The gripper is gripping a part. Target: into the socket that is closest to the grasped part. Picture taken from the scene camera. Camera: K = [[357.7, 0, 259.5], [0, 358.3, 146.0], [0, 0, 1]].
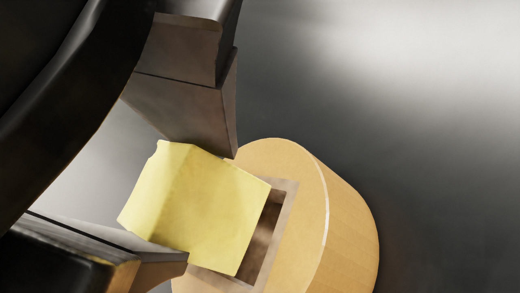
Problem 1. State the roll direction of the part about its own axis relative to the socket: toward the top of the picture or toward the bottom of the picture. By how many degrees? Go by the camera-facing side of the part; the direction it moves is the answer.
5.0 deg down
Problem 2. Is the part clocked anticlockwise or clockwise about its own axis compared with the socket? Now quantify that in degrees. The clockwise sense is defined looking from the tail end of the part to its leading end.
5.0 deg clockwise
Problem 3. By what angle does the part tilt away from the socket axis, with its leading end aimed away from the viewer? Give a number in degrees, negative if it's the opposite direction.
-6.1
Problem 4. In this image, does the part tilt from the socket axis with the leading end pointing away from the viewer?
no
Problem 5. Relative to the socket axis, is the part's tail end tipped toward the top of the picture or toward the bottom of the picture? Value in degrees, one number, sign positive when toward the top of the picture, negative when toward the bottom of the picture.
-2.1
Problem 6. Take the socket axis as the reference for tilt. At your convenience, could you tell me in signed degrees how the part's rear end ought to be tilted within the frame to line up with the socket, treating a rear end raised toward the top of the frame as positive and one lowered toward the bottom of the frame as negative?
+2.1°
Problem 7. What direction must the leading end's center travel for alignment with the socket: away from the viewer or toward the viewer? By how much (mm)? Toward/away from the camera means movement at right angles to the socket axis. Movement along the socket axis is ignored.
1.2 mm toward
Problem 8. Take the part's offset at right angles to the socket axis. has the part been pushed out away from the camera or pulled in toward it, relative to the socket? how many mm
pushed out away from the camera, 1.2 mm
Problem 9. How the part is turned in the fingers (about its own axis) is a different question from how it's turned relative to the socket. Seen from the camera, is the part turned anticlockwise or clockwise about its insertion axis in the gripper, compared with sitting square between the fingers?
Clockwise
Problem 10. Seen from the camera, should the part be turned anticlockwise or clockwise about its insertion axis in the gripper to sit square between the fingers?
Anticlockwise
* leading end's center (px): (230, 219)
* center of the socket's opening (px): (237, 228)
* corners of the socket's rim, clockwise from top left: (226, 181), (288, 190), (252, 291), (192, 262)
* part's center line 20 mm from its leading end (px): (187, 201)
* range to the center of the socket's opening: 14.3 cm
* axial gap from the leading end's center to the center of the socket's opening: 4.2 mm
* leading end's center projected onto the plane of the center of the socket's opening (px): (237, 223)
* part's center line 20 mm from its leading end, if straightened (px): (190, 200)
